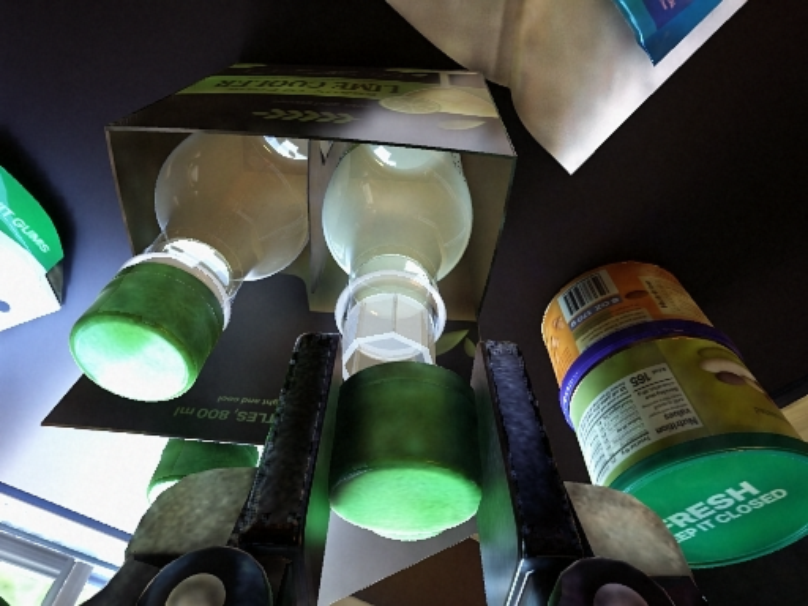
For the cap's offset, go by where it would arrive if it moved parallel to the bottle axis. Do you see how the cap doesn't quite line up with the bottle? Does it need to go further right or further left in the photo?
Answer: It needs to go further left.

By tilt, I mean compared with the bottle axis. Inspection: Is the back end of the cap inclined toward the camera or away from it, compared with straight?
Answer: The back end is inclined 6° away from the camera.

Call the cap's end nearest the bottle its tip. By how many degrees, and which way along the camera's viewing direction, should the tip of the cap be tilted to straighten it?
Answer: 6° away from the camera

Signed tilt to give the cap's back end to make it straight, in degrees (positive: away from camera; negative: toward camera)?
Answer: -6°

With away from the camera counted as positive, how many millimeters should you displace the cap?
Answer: 4.9 mm

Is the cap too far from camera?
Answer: No

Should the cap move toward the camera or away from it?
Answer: away
